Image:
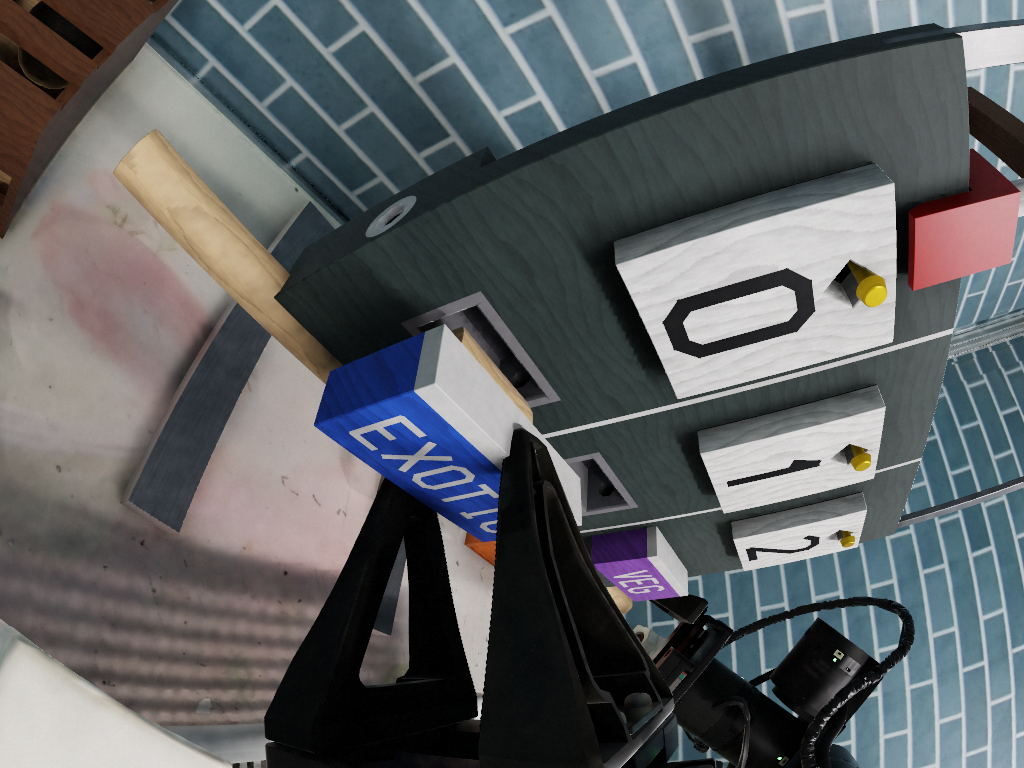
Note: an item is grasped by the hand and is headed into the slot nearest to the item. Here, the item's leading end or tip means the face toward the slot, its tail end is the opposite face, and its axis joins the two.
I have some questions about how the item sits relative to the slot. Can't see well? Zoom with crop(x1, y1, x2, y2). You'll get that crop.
crop(330, 270, 650, 590)
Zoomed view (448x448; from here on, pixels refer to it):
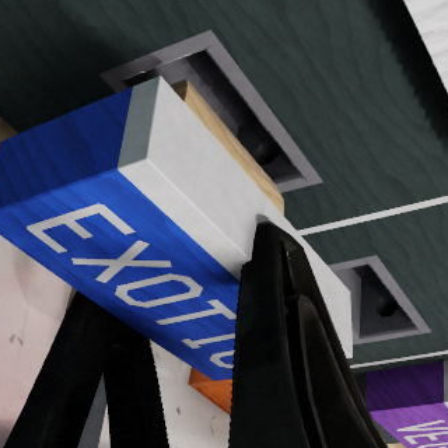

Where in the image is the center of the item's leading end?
x=203, y=146

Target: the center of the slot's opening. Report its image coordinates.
x=217, y=130

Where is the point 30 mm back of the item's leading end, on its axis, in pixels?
x=191, y=272

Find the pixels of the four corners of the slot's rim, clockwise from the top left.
x=124, y=80, x=205, y=49, x=301, y=176, x=227, y=195

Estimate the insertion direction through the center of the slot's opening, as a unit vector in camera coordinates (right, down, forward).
[0.11, -0.76, 0.64]

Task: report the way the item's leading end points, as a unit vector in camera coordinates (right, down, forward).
[0.03, -0.78, 0.62]

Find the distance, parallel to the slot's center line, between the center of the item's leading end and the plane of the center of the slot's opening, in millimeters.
7.7 mm

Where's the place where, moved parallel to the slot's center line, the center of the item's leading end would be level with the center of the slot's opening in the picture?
x=208, y=119

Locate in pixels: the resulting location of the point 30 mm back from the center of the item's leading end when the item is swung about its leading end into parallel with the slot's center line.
x=178, y=269

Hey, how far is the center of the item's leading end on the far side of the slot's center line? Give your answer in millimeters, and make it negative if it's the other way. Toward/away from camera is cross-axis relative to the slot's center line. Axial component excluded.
-3.0

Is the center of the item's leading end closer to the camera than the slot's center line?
yes

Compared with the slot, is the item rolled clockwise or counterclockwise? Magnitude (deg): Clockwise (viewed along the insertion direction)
clockwise, 1.2 degrees

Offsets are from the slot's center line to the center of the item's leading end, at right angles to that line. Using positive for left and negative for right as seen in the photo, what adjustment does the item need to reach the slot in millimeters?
-2.3 mm
